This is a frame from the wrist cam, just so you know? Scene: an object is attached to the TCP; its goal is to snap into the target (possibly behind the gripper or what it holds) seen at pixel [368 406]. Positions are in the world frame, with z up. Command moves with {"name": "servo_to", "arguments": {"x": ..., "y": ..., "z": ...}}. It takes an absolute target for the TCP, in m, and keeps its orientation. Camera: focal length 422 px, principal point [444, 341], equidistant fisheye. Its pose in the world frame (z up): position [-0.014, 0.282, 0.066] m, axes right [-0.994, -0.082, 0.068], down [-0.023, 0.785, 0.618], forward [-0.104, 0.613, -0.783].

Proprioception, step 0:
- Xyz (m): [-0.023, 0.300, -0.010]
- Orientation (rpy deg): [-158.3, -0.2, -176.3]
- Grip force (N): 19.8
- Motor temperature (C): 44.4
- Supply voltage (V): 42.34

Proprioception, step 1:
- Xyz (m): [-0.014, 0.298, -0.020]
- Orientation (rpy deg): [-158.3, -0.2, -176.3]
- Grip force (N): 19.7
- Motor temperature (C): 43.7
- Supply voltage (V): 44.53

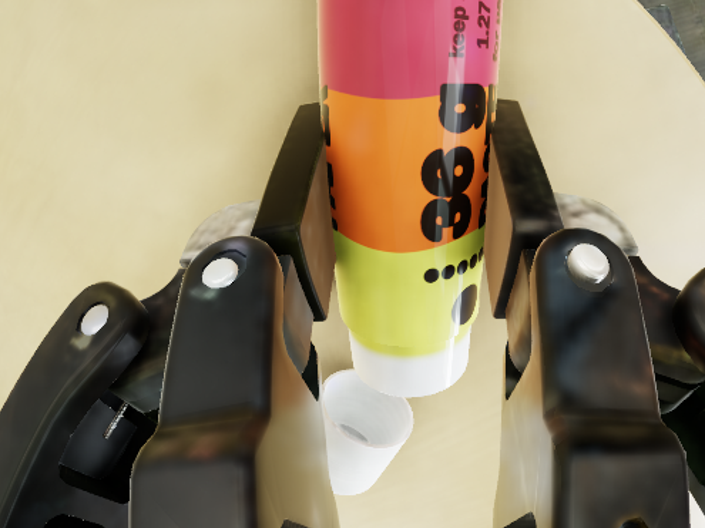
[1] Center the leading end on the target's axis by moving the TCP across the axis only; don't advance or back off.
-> {"name": "servo_to", "arguments": {"x": -0.014, "y": 0.298, "z": -0.029}}
